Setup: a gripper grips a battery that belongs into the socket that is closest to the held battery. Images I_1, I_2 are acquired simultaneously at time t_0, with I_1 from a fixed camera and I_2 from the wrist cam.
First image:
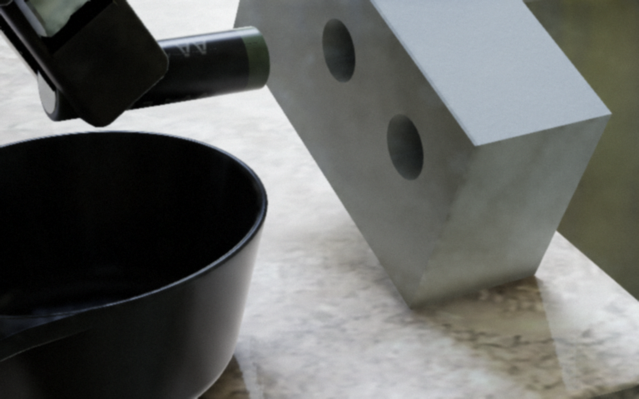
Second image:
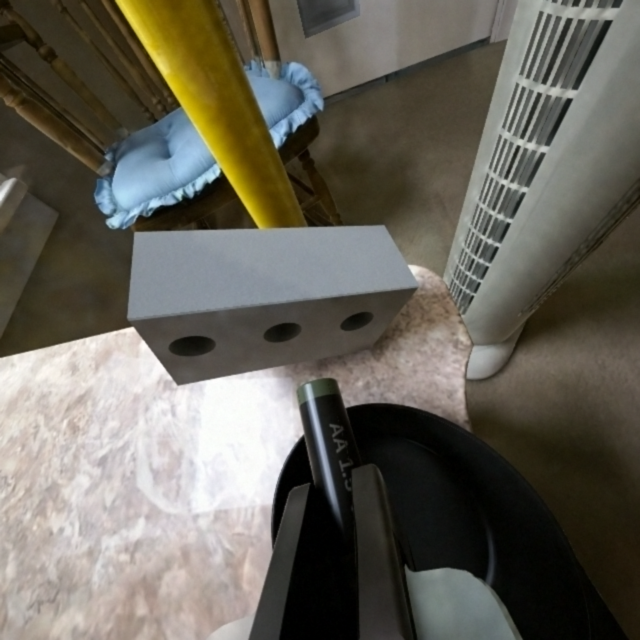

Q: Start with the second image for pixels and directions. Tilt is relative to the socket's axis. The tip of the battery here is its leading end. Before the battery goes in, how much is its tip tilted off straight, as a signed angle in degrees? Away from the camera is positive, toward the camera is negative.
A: +2°
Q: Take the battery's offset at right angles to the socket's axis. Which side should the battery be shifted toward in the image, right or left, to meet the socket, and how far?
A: Left, 6.8 mm
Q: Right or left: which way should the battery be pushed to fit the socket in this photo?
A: It should be pushed to the left.
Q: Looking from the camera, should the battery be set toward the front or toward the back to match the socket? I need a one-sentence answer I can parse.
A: It should be set toward the back.
